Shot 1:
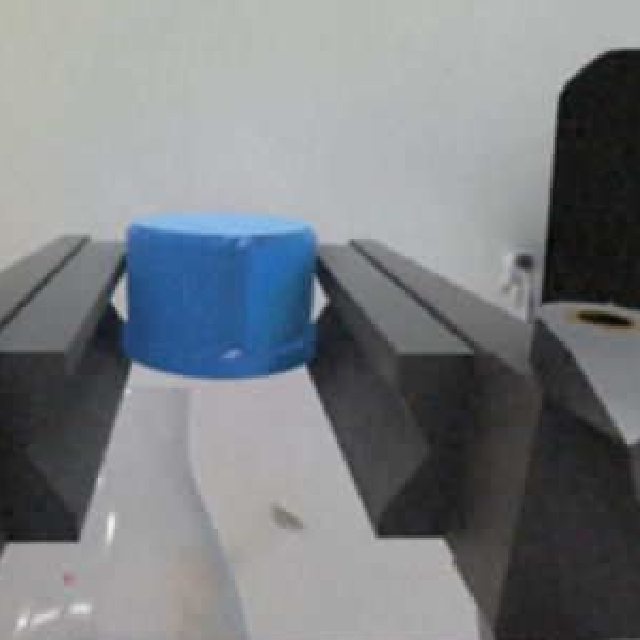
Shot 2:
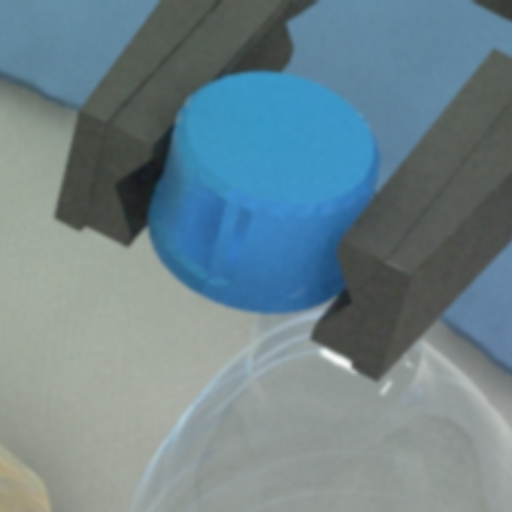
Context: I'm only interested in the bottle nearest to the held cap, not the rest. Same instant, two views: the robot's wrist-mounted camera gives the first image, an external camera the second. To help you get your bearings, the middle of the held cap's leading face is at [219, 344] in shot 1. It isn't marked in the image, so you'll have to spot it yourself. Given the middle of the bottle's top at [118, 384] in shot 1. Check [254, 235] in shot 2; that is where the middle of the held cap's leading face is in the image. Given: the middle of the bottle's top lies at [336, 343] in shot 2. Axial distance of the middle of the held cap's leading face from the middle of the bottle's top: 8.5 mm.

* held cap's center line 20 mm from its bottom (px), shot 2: [279, 140]
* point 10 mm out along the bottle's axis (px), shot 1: [123, 329]
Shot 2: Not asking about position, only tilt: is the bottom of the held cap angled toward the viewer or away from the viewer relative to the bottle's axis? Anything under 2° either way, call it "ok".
toward
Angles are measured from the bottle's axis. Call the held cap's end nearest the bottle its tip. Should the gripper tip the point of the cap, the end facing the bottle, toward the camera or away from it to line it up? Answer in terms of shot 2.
Away from it
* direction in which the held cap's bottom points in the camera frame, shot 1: [-0.03, 0.95, 0.31]
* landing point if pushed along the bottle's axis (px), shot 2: [256, 264]
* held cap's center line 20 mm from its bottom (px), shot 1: [221, 227]
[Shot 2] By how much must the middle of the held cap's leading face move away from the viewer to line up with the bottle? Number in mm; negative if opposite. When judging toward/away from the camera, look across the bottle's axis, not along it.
-14.3
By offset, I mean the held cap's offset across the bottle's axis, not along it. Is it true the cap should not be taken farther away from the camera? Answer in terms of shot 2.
Yes
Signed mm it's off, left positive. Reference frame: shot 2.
11.8 mm
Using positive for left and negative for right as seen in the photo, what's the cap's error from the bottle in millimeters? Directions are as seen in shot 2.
+11.8 mm
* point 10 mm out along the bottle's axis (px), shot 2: [335, 310]
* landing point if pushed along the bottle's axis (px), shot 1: [215, 394]
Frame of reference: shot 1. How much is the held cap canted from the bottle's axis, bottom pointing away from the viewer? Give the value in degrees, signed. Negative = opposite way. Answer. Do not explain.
19
